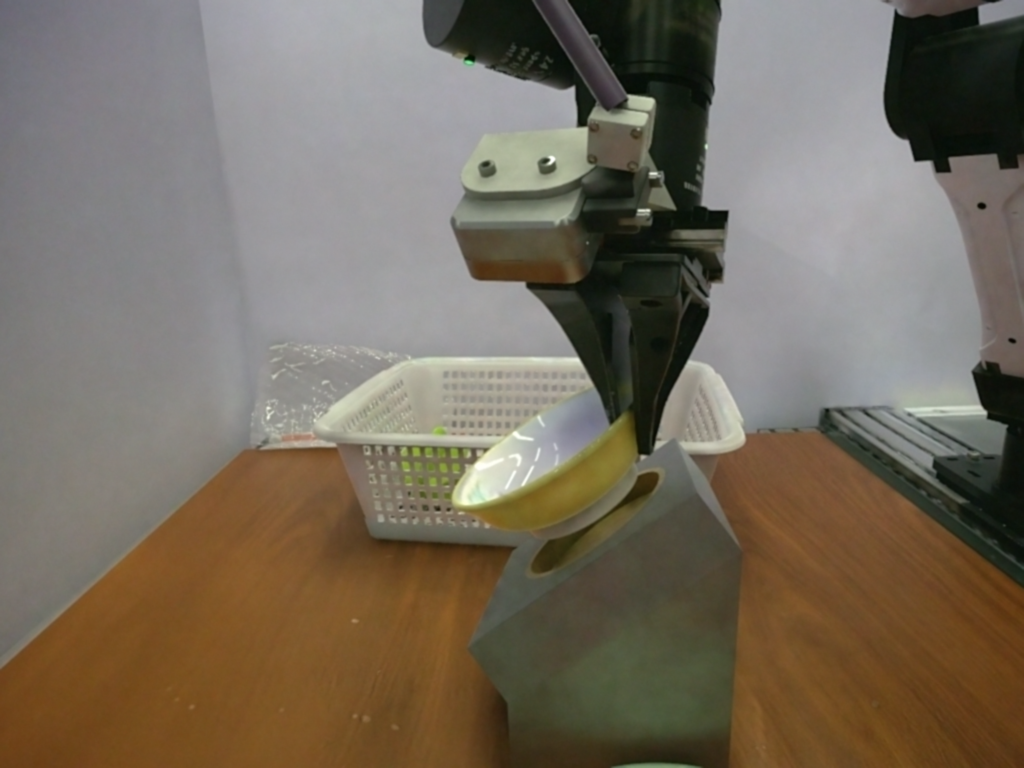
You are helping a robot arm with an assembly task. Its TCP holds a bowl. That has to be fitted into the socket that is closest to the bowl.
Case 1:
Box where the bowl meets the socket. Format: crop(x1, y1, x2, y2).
crop(490, 440, 710, 660)
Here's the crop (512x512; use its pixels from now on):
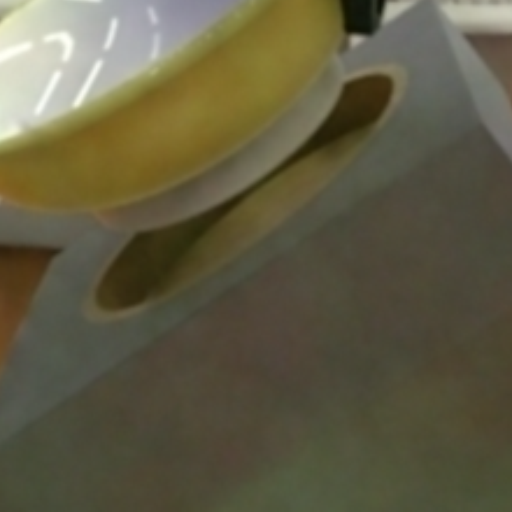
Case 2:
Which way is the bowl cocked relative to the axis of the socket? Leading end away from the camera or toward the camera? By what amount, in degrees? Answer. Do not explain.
Away, 10.2°
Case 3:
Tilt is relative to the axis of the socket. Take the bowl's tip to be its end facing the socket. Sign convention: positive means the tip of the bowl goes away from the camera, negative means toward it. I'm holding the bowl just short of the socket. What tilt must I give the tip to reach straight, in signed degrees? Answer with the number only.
-10.2
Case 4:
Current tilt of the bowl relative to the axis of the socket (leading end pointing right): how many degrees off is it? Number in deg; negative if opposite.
-4.0
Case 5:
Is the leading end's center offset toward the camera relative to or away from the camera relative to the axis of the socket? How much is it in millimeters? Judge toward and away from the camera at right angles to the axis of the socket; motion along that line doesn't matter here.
Can't tell exactly from this view: somewhere between 8 mm toward and 3 mm away. A closer look or another angle would help.
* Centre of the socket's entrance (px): (241, 187)
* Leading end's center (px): (219, 139)
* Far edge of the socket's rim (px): (219, 157)
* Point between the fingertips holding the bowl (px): (328, 29)
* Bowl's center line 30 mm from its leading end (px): (152, 36)
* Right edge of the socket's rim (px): (388, 74)
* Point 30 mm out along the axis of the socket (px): (165, 87)
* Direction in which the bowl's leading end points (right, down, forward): [0.54, 0.83, 0.16]
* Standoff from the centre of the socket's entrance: 13 mm
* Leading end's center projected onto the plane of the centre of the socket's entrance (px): (252, 183)
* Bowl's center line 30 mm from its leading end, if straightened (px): (142, 38)
